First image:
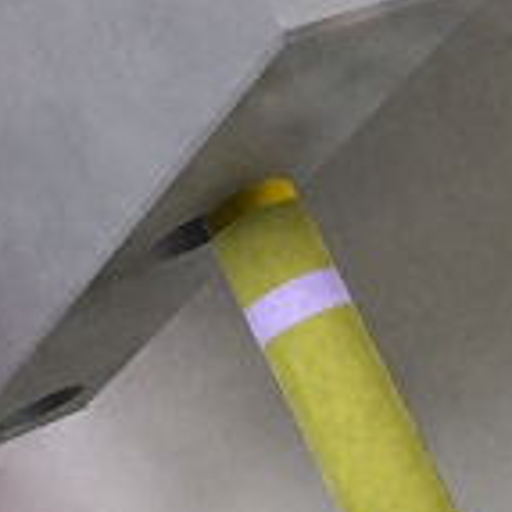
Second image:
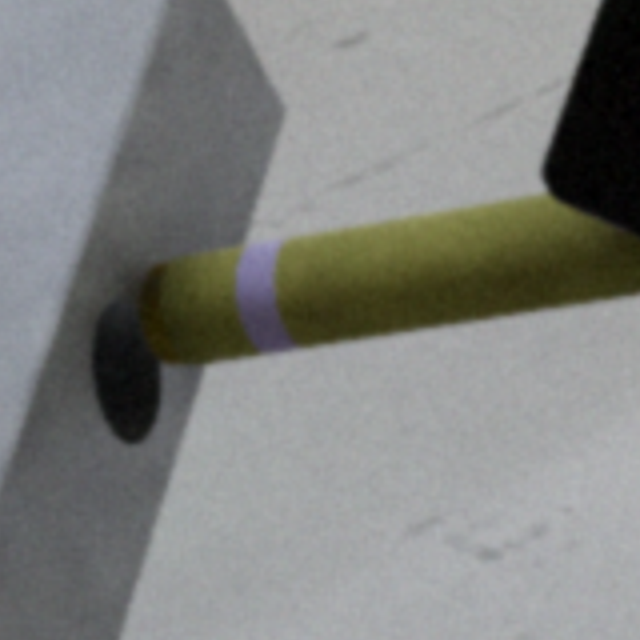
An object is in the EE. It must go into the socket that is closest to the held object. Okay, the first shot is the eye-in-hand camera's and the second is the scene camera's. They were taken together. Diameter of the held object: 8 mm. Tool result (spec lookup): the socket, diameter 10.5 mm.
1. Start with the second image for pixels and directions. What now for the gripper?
Tilt the object's back end 2.0 deg down in the image, pivoting on its leading end. Move the object 3.6 mm down in the image and 5.4 mm towards the camera. Then slide it straight in.

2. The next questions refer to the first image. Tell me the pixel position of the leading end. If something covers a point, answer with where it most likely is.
(245, 199)

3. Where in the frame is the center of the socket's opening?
(201, 230)

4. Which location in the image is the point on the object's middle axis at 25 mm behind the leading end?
(387, 488)

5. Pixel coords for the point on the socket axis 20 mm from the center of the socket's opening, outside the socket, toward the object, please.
(315, 450)

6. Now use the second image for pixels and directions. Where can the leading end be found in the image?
(161, 315)

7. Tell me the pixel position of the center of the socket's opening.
(127, 371)

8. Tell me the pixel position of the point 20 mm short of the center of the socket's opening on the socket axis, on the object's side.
(384, 340)

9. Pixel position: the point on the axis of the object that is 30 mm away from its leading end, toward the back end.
(544, 251)

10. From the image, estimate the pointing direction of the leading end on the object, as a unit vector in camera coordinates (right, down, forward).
[-0.87, 0.11, 0.48]

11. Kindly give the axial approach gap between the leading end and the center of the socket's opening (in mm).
0.5 mm

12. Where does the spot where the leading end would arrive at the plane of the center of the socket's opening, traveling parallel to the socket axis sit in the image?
(155, 316)

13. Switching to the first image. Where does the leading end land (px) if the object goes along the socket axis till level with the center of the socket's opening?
(242, 194)
